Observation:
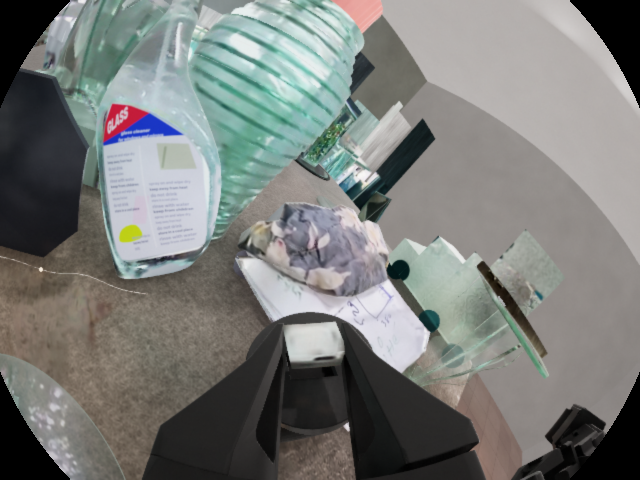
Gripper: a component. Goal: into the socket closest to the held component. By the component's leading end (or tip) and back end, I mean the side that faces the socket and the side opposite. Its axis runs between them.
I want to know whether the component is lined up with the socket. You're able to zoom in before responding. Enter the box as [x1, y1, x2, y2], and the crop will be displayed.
[240, 300, 360, 420]
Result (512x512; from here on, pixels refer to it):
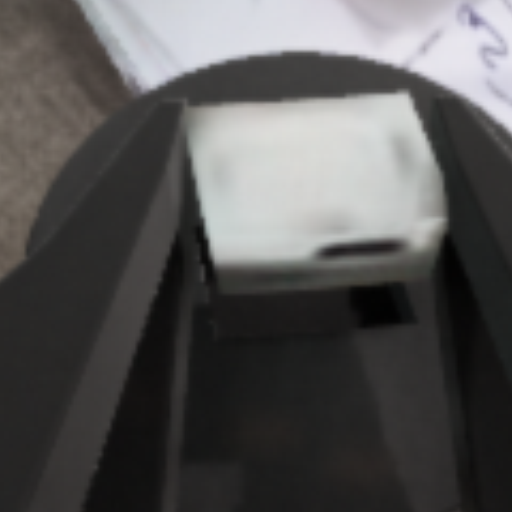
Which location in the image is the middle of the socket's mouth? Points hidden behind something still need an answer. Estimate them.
(301, 275)
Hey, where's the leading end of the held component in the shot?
(314, 229)
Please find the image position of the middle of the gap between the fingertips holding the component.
(309, 137)
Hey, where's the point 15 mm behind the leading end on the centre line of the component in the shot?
(315, 172)
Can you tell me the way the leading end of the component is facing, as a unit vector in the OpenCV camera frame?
[-0.03, 0.78, 0.63]
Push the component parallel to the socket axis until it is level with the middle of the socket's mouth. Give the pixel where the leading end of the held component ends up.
(314, 293)
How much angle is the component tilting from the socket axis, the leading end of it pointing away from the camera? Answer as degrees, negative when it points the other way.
1
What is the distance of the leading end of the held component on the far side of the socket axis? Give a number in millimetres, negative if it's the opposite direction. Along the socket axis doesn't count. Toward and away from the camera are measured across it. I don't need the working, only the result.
-2.8
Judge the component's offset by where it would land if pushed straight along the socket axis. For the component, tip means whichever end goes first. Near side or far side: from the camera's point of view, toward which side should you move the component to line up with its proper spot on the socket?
Far side
